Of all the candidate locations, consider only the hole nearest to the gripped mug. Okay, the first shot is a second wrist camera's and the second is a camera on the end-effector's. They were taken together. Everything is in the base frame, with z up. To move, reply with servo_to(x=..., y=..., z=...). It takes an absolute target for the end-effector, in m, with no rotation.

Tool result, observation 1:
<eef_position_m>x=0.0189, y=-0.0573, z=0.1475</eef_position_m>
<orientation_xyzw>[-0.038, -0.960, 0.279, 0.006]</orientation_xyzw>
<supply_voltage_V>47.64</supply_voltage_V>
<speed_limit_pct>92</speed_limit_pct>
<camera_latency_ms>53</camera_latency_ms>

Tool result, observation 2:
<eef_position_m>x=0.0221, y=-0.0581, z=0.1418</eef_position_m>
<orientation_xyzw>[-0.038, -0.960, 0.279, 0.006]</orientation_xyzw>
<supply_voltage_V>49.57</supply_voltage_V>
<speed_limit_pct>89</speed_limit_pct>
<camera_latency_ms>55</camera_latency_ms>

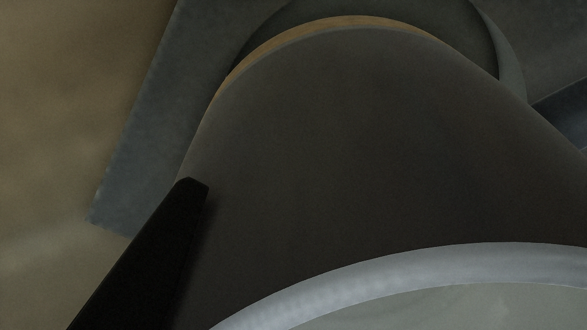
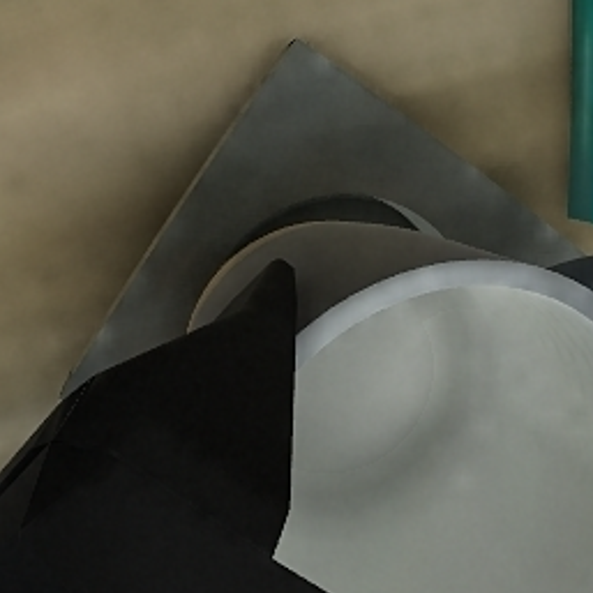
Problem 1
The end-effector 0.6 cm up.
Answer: servo_to(x=0.0221, y=-0.0581, z=0.1478)

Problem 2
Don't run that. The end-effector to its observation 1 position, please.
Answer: servo_to(x=0.0189, y=-0.0573, z=0.1475)
